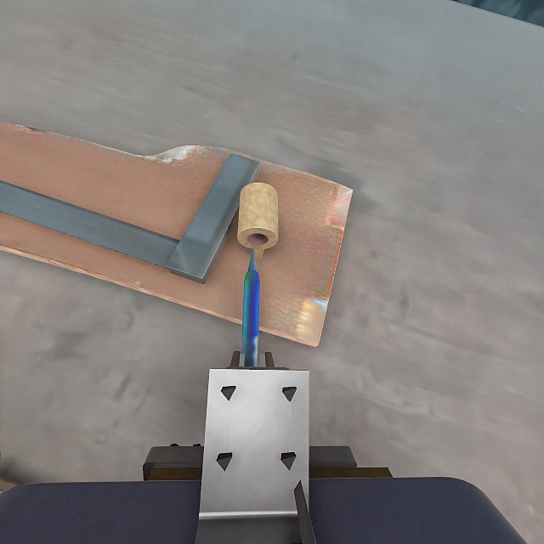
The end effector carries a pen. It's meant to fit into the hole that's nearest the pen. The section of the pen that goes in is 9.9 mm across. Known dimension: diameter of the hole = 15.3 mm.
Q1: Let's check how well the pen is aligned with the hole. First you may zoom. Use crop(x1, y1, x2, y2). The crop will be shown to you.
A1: crop(200, 210, 300, 310)
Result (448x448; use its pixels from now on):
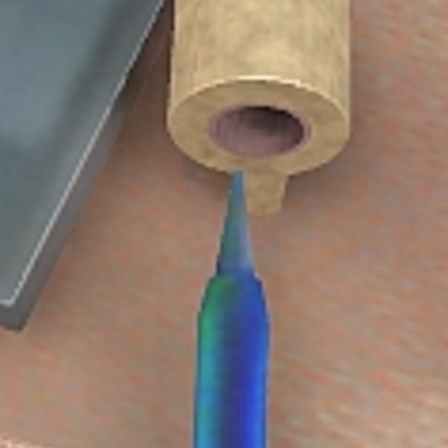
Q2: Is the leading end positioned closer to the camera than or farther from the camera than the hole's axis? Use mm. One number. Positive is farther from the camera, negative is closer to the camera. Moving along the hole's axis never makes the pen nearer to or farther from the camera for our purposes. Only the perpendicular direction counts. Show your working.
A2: Leading end at [237, 171], hole at [259, 131]
Gap along the axis ≈ 10.0 mm
Pushed straight in, it lands at [239, 120]
Its miss has a component of 10.3 px closer to the camera
Scale that way ≈ 3.21 px/mm
Offset = 10.3 / 3.21 = 3.2 mm
Final answer: -3.2
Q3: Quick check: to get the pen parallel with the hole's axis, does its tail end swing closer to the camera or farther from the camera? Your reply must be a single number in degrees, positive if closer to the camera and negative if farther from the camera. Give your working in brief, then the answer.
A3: If it were straight, the pen would be seen about 60° from end-on
It's seen about 72° from end-on
Its tail end leans 72 - 60 = 12° farther from the camera, so its leading end points closer to the camera
Final answer: 12
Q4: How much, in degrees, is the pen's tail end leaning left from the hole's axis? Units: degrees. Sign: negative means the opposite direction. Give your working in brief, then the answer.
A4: Leading end at [237, 171]
30 mm back along its center line: [232, 352]
If it were straight, that would be at [231, 341]
The difference has a component of 1.1 px right
At about 6.43 px/mm, that's 1.1 / 6.43 = 0.2 mm
Its tail end leans asin(0.2 / 30) = 0° that way
Final answer: 0
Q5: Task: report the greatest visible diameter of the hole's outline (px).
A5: 91 px
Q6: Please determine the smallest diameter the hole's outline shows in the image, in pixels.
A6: 49 px
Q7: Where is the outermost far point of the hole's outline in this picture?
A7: [258, 154]
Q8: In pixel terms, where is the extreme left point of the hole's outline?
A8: [213, 129]
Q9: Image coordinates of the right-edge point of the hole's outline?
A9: [304, 133]
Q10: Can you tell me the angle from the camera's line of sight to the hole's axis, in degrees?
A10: 58°
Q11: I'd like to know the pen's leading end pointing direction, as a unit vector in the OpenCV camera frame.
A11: [0.01, -0.97, 0.23]
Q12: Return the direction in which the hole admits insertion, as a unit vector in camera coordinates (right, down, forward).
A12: [0.00, -0.90, 0.43]
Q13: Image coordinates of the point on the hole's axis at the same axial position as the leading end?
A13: [257, 182]
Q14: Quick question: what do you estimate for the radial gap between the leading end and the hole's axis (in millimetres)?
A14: 4.6 mm
